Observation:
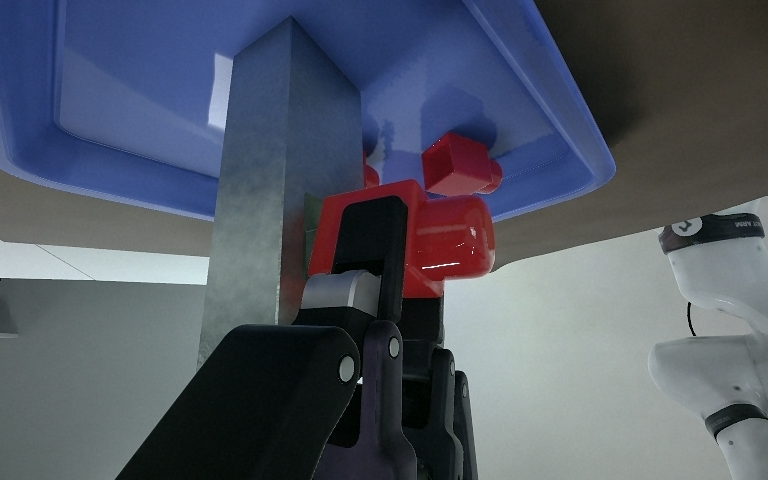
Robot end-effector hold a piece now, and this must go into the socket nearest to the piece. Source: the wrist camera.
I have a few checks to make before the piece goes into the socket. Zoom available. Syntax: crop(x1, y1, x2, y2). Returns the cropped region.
crop(230, 50, 540, 360)
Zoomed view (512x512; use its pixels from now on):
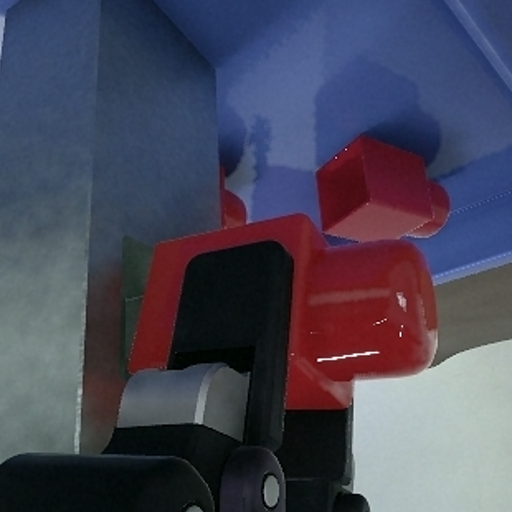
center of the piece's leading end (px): (183, 330)
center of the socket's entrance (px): (170, 320)
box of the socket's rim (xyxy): [118, 232, 211, 395]
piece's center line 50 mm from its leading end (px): (392, 308)
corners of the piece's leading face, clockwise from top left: (155, 240), (226, 299), (209, 412), (125, 372)
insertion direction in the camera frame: [-0.86, 0.19, 0.46]
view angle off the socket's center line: 53 degrees
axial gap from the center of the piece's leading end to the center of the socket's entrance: 3.5 mm
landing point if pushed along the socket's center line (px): (172, 333)
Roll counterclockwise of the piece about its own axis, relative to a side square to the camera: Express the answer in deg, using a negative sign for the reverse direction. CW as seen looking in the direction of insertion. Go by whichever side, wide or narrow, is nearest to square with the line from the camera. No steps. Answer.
-26
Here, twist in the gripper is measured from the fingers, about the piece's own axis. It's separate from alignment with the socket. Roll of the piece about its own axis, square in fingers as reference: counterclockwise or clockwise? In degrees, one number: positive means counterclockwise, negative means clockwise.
0
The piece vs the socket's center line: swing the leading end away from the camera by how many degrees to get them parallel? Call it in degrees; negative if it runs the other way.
-1
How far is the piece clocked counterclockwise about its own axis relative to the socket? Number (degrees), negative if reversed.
-10
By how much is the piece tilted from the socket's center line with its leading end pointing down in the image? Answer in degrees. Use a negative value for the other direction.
-5
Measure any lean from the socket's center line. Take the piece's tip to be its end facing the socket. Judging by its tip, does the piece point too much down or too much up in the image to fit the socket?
up
